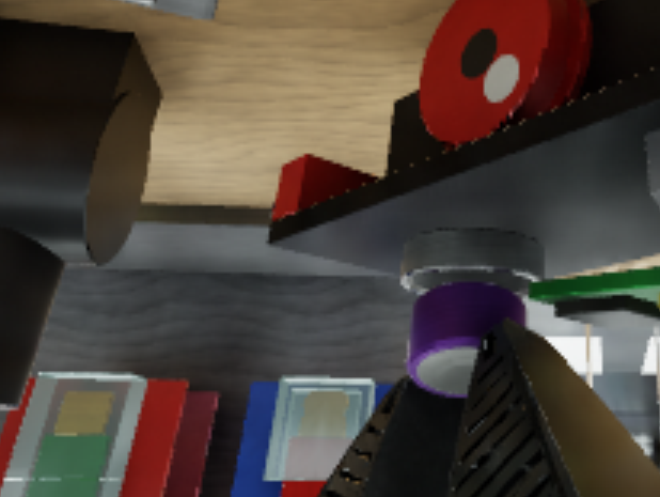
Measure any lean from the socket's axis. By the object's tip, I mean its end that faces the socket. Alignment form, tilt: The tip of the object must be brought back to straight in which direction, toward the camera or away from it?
The tip must be brought back 19° toward the camera.
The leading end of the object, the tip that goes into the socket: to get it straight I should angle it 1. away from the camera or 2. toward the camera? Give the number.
2
